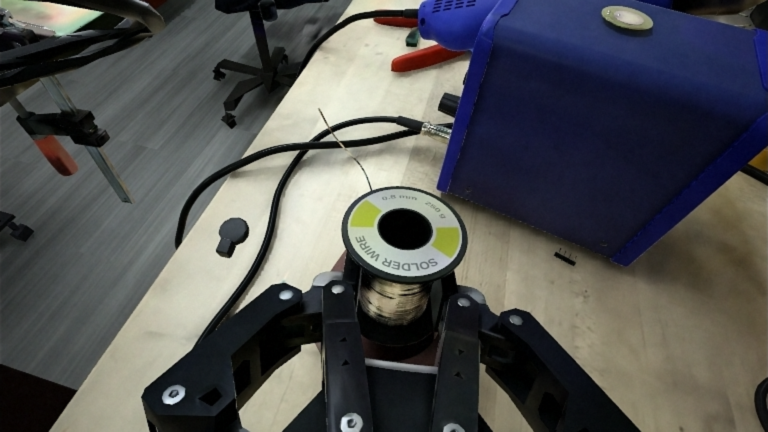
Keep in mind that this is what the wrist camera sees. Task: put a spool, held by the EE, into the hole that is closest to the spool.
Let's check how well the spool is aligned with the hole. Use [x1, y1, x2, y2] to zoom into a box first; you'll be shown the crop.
[220, 120, 530, 430]
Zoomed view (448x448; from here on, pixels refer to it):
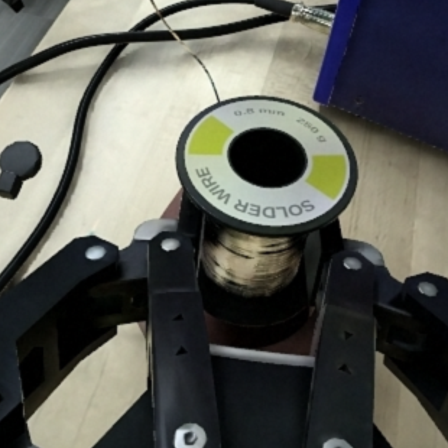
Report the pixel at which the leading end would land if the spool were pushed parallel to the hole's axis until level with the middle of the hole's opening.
[248, 261]
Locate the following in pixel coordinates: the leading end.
[249, 255]
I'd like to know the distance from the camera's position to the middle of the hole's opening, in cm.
21.1 cm
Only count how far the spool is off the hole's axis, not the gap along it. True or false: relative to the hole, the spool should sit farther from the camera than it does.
False
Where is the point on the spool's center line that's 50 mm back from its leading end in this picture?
[266, 166]
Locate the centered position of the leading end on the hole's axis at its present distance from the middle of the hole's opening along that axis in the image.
[247, 264]
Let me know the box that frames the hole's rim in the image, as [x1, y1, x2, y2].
[170, 203, 321, 348]
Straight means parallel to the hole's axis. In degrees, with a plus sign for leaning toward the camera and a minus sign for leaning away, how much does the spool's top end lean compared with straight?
-8°
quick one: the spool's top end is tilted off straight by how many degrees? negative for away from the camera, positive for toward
-8°
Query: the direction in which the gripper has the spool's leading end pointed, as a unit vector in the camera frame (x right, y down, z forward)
[-0.09, 0.69, 0.72]
